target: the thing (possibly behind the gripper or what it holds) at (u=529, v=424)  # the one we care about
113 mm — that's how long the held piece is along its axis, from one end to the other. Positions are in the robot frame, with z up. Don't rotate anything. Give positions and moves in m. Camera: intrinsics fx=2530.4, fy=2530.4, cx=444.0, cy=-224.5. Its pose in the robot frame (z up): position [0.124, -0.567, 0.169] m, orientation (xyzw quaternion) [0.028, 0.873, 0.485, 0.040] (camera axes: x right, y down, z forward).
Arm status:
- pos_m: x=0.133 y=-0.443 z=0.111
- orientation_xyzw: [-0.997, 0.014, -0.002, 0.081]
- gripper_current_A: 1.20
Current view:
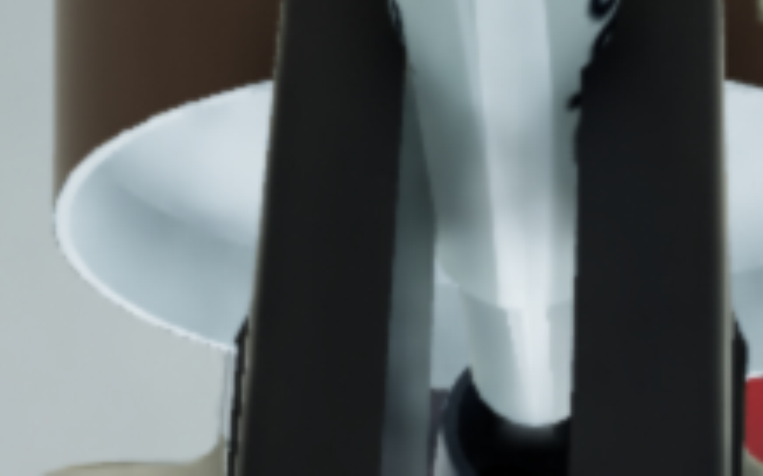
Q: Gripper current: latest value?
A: 1.20 A

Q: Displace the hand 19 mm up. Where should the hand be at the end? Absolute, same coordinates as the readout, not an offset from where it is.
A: x=0.133 y=-0.443 z=0.130

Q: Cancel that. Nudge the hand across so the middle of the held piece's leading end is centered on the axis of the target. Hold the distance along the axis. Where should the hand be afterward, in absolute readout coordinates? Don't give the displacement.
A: x=0.133 y=-0.443 z=0.113
